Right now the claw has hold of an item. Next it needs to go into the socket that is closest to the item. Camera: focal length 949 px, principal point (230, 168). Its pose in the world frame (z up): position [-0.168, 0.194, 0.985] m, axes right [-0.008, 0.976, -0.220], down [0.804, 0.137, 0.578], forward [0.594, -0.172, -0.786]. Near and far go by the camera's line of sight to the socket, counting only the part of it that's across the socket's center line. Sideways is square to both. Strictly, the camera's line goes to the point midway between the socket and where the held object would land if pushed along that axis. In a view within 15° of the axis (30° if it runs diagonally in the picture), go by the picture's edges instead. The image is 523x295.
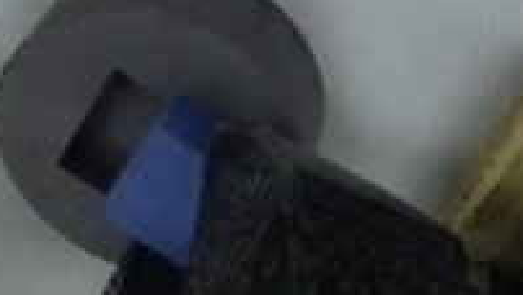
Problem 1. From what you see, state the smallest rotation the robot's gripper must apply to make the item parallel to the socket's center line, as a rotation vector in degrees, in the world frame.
[1, 1, 0]

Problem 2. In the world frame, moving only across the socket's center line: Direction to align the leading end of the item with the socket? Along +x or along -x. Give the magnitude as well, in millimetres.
+x, 1.0 mm

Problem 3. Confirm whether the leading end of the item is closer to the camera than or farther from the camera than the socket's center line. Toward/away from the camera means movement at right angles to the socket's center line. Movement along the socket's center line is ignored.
Closer

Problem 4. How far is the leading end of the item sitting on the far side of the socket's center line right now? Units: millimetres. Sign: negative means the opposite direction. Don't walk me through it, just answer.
-5.2

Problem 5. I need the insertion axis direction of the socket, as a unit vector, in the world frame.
[0.00, 0.00, -1.00]

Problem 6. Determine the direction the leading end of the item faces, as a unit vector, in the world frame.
[0.01, -0.02, -1.00]

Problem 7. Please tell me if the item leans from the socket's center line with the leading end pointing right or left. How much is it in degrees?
Left, 1 degree

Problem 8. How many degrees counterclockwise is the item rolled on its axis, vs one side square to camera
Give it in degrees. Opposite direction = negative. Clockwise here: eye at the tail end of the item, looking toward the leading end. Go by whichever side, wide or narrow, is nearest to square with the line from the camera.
-13
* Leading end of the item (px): (202, 170)
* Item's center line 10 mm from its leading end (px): (189, 203)
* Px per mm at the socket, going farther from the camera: 4.1
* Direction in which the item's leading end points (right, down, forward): [0.20, -0.57, 0.80]

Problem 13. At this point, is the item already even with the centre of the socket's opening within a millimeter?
No
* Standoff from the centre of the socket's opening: 3.2 mm
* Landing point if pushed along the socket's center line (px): (207, 160)
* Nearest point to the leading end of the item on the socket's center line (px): (141, 166)
